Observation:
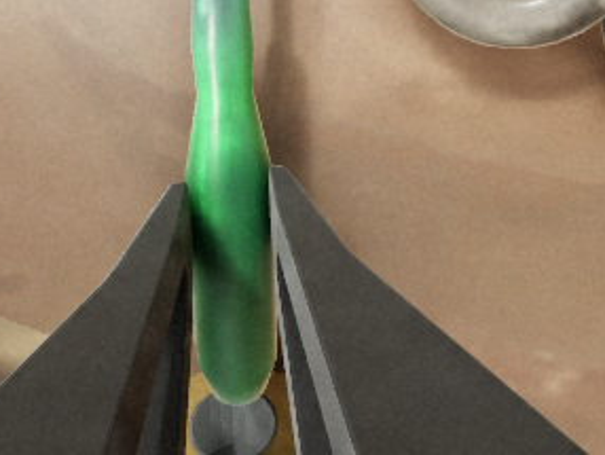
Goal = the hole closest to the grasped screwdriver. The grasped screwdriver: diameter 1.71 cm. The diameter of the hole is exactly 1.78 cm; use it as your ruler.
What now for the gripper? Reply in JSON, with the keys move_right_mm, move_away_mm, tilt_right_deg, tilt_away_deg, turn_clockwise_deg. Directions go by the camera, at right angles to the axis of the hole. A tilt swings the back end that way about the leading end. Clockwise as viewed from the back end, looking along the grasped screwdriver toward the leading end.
{"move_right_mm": -1.6, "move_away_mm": -2.4, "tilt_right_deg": 0, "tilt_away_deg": 0, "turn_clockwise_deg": 0}
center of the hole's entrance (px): (233, 423)
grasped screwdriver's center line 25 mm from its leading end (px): (234, 287)
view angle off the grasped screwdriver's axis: 44 deg
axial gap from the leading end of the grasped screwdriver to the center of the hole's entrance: 7.9 mm
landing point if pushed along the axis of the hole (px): (240, 412)
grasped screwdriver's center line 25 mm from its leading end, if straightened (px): (234, 287)
